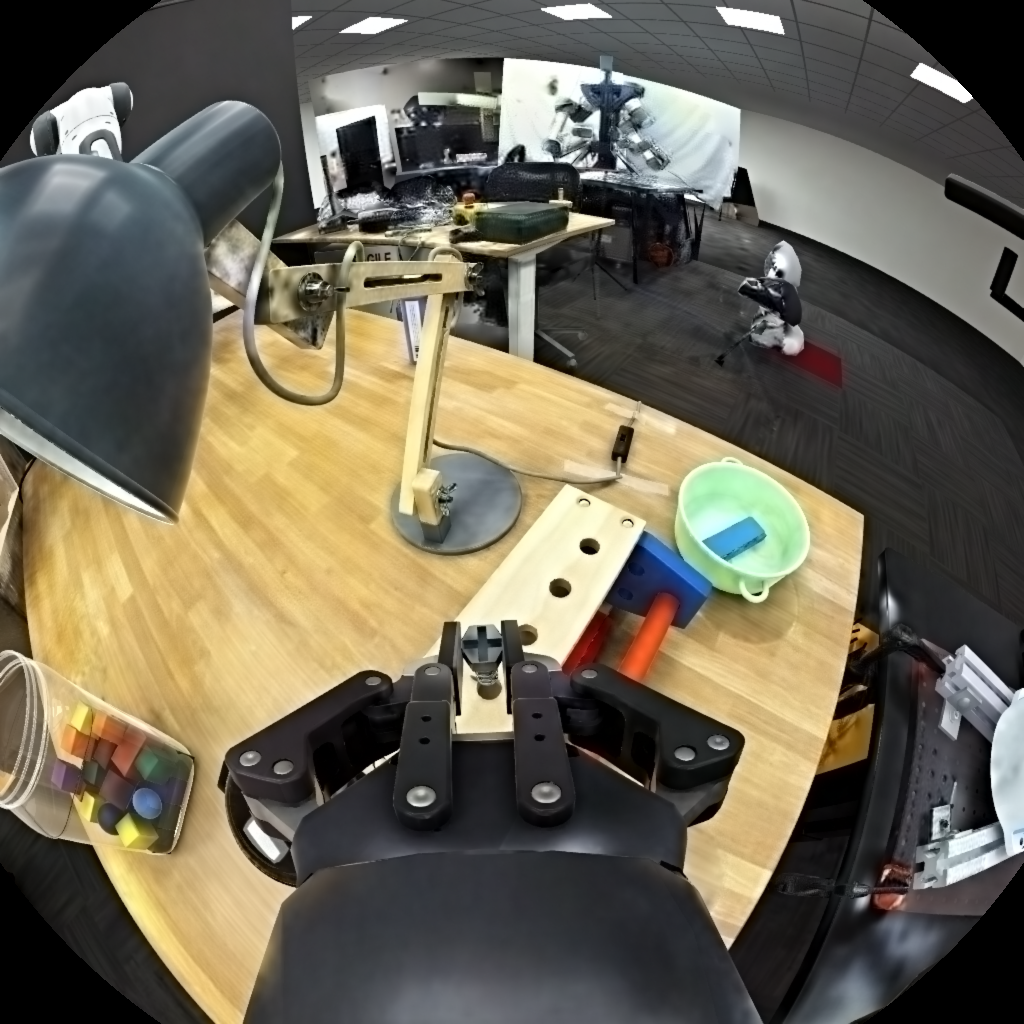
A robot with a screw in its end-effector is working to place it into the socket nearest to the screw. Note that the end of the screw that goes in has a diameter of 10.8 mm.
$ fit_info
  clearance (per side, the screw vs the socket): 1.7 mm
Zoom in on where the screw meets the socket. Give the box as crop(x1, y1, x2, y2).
crop(450, 630, 550, 730)
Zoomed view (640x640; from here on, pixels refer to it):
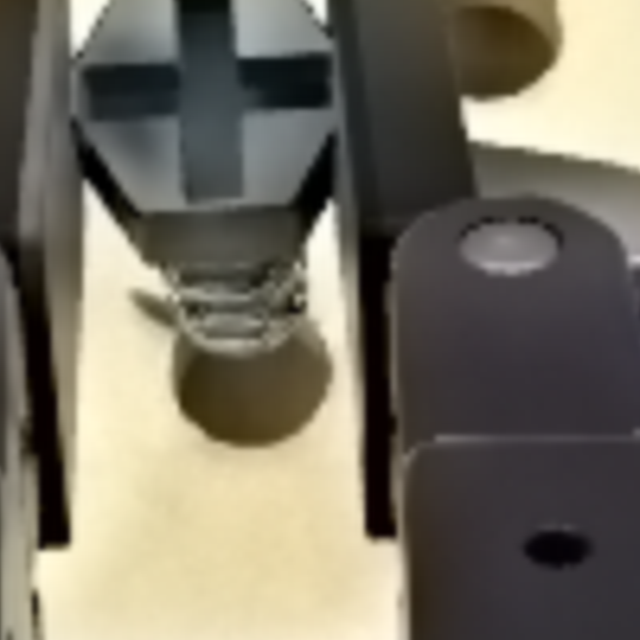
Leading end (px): (241, 317)
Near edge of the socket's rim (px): (264, 445)
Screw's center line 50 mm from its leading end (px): (209, 94)
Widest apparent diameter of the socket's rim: 162 px
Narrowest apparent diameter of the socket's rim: 150 px
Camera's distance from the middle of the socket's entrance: 25.0 cm
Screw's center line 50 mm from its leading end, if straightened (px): (198, 77)
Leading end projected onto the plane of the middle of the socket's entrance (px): (258, 406)

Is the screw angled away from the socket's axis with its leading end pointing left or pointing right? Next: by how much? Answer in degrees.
Left, 1°

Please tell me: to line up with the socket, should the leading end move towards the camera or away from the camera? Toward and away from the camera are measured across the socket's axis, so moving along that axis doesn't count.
Away

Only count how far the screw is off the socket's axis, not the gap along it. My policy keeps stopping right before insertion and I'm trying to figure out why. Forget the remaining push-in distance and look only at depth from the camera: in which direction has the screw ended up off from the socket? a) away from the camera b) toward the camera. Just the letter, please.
b

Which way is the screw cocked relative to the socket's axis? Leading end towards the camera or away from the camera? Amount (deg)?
Away, 1°
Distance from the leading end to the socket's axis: 4 mm
